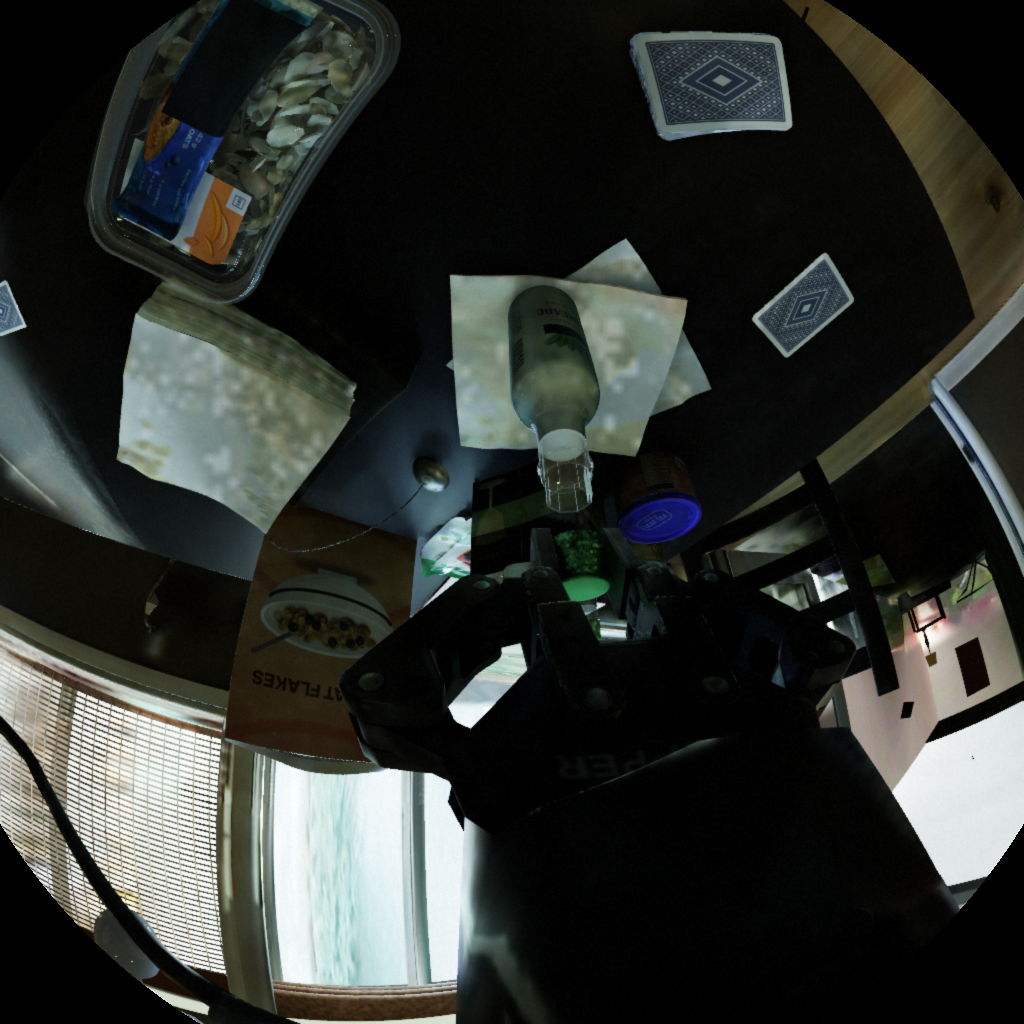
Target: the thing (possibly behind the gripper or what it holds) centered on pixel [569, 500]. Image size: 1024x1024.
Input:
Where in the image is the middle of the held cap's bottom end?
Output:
(575, 546)
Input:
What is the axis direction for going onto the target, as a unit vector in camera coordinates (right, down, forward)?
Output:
[-0.02, -0.83, 0.55]
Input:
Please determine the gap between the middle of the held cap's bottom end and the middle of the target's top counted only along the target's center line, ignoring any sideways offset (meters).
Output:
0.0208
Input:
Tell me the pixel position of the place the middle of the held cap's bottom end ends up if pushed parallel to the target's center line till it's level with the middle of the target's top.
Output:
(570, 504)
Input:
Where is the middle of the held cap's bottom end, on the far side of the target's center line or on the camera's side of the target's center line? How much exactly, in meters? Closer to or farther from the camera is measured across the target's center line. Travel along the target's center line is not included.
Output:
0.0030 m to the far side
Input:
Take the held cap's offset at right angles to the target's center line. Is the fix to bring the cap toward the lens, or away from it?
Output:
Toward the lens, 3.0 mm.
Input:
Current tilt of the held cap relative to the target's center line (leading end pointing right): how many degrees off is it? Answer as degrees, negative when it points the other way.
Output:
-2
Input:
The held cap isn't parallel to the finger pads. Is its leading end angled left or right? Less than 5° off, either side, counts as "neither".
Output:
neither
